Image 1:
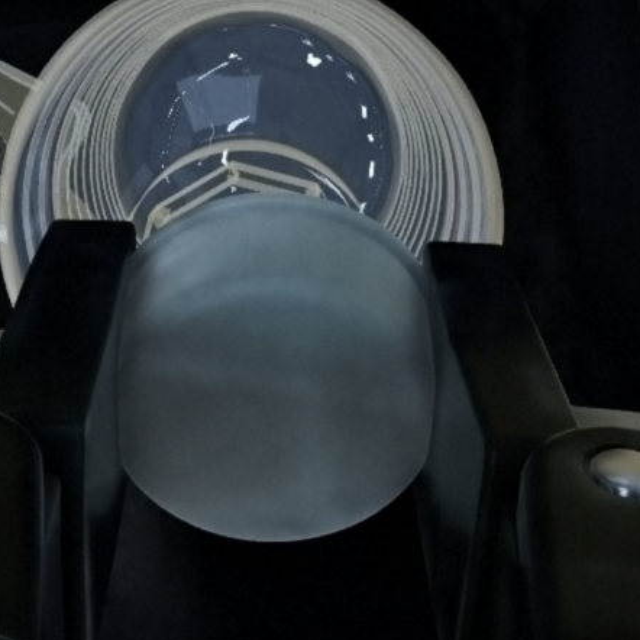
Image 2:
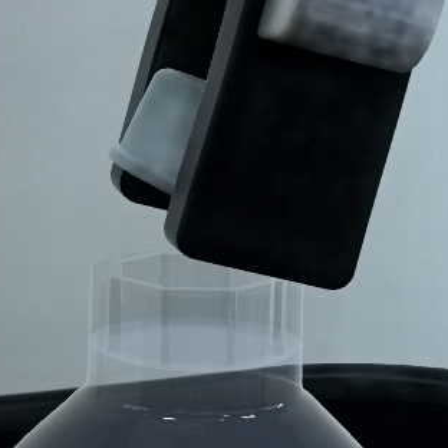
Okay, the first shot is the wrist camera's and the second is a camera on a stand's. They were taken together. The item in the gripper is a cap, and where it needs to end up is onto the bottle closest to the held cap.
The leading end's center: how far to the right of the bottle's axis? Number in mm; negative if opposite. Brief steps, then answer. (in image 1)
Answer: Leading end at [274, 337], bottle at [247, 288]
Gap along the axis ≈ 7.2 mm
Pushed straight on, it lands at [274, 322]
Its miss has a component of 25.7 px right
Scale that way ≈ 10.86 px/mm
Offset = 25.7 / 10.86 = 2.4 mm
Answer: 2.4
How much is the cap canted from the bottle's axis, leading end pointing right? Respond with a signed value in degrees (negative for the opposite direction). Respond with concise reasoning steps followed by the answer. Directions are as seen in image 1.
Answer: Leading end at [274, 337]
10 mm back along its center line: [273, 408]
If it were straight, that would be at [275, 363]
The difference has a component of 2.5 px left
At about 12.42 px/mm, that's 2.5 / 12.42 = 0.2 mm
Its back end leans asin(0.2 / 10) = 1° that way, so its leading end points right
Answer: 1
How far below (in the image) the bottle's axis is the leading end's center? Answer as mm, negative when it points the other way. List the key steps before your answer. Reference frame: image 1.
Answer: Leading end at [274, 337], bottle at [247, 288]
Gap along the axis ≈ 7.2 mm
Pushed straight on, it lands at [274, 322]
Its miss has a component of 33.4 px toward the bottom of the picture
Scale that way ≈ 10.67 px/mm
Offset = 33.4 / 10.67 = 3.1 mm
Answer: 3.1
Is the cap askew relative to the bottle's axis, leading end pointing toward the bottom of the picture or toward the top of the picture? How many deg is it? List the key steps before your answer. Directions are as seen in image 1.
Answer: Leading end at [274, 337]
10 mm back along its center line: [273, 408]
If it were straight, that would be at [275, 363]
The difference has a component of 48.0 px toward the bottom of the picture
At about 12.05 px/mm, that's 48.0 / 12.05 = 4.0 mm
Its back end leans asin(4.0 / 10) = 24° that way, so its leading end points toward the top of the picture
Answer: 24 degrees up
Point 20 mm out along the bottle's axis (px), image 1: [244, 331]
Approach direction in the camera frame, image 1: [-0.06, -0.22, 0.97]
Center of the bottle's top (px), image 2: [197, 270]
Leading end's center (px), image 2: [219, 205]
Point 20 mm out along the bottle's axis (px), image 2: [202, 104]
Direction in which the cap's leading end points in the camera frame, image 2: [-0.42, 0.91, 0.02]
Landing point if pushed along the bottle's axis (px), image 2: [217, 264]
